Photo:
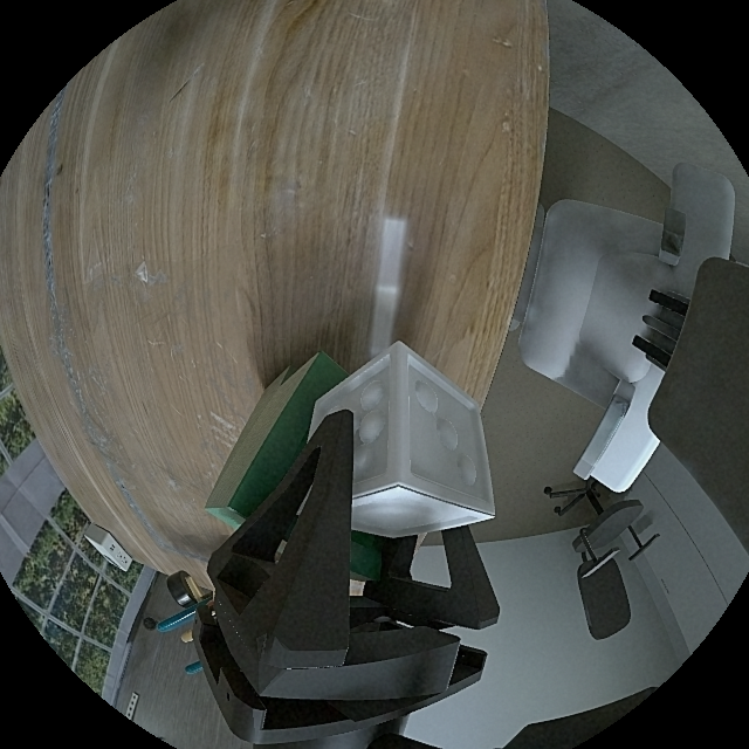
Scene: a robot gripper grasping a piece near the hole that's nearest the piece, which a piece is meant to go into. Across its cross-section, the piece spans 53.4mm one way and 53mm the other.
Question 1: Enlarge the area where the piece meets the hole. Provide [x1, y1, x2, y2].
[190, 350, 490, 650]
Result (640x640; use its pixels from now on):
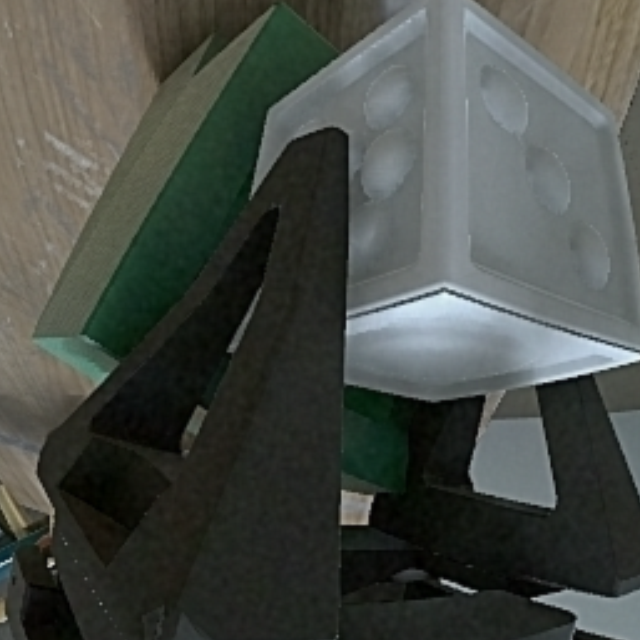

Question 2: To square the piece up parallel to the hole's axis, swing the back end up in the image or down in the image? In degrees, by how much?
down, 4 degrees

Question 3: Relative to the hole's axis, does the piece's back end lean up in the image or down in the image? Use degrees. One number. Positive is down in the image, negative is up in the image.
-4

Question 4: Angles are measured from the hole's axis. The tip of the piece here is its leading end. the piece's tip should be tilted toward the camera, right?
no

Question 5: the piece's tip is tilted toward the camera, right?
yes

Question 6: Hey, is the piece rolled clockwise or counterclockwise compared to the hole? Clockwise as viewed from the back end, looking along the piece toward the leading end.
counterclockwise

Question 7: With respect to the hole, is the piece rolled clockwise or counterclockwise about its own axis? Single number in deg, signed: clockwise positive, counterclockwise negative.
-13

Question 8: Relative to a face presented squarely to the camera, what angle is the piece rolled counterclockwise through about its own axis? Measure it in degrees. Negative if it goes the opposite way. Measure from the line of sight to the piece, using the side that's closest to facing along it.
-34
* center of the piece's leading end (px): [349, 262]
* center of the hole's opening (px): [332, 267]
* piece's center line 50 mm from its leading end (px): [541, 183]
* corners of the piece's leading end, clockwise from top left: [266, 107], [438, 196], [432, 402], [219, 350]
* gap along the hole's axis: 0.0069 m
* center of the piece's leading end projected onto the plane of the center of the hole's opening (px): [330, 266]
